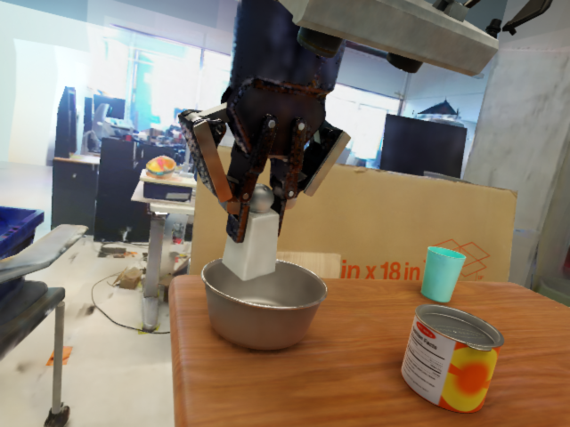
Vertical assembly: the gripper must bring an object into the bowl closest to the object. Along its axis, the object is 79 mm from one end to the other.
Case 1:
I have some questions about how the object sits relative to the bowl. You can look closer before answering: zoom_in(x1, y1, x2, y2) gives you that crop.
zoom_in(90, 130, 370, 410)
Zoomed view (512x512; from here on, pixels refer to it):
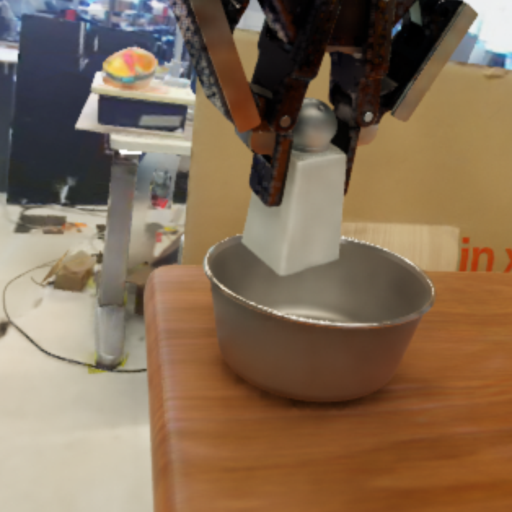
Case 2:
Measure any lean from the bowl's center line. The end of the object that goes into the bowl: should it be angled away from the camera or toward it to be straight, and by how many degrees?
Toward the camera, 10°
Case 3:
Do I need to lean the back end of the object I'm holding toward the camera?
No.
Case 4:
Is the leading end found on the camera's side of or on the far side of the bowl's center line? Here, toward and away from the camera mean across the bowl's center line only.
camera's side
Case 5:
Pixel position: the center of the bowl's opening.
(321, 269)
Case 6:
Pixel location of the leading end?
(289, 251)
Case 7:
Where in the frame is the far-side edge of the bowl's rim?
(325, 233)
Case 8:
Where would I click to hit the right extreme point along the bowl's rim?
(430, 284)
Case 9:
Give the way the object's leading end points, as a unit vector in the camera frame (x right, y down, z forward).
[-0.16, 0.92, 0.36]
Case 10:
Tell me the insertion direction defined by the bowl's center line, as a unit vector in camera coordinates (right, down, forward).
[-0.16, 0.97, 0.19]
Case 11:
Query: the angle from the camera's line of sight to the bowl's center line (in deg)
68 degrees
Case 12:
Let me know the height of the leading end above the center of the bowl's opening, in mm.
11.5 mm
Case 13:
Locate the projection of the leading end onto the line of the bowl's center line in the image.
(325, 248)
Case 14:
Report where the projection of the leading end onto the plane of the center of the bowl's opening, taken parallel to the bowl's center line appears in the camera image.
(286, 272)
